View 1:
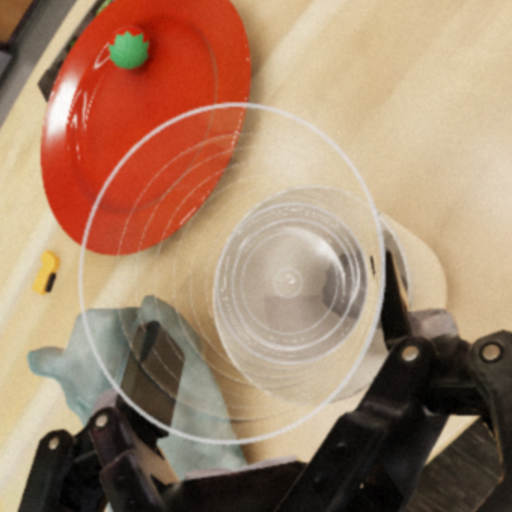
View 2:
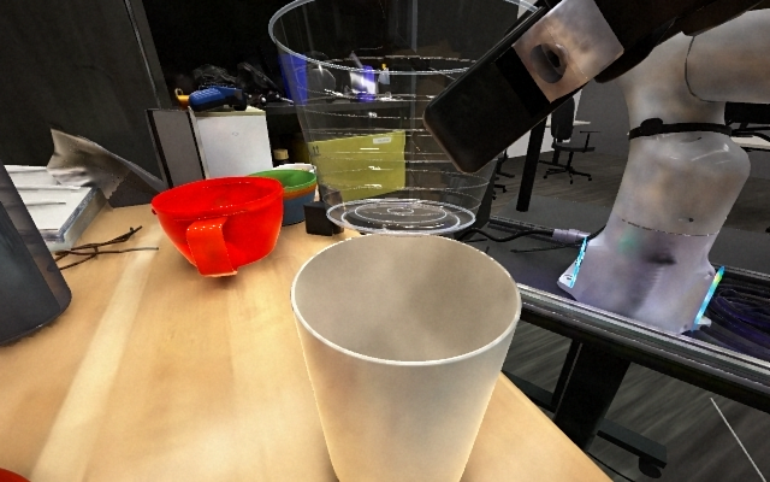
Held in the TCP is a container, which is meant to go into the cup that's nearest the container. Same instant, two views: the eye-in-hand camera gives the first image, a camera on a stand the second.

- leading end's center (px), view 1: (291, 283)
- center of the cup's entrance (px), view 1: (302, 294)
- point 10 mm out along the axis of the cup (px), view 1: (291, 294)
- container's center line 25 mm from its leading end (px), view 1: (266, 279)
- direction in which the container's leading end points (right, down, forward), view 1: [0.37, 0.19, 0.91]
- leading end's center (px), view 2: (400, 218)
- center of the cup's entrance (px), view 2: (403, 277)
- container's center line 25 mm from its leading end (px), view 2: (402, 159)
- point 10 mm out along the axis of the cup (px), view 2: (404, 258)
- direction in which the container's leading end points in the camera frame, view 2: [-0.01, 0.95, 0.30]
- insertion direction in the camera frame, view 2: [-0.01, 0.90, 0.44]
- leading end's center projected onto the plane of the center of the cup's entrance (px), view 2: (399, 267)
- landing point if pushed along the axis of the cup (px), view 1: (318, 284)
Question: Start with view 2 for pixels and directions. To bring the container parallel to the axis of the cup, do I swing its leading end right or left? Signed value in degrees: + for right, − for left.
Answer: 0
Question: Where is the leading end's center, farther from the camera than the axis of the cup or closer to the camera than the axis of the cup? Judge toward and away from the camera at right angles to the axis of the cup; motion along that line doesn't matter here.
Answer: farther
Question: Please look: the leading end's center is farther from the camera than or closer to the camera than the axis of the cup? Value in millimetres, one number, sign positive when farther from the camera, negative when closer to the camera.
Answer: 8.5
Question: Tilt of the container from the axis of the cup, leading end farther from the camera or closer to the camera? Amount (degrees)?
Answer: 9 deg closer
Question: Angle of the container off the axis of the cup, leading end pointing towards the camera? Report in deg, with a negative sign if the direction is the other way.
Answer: 9
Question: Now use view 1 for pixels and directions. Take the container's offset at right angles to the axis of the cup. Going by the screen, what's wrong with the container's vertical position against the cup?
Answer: It's high
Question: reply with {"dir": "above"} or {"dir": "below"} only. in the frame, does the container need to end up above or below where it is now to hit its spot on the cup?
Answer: {"dir": "below"}
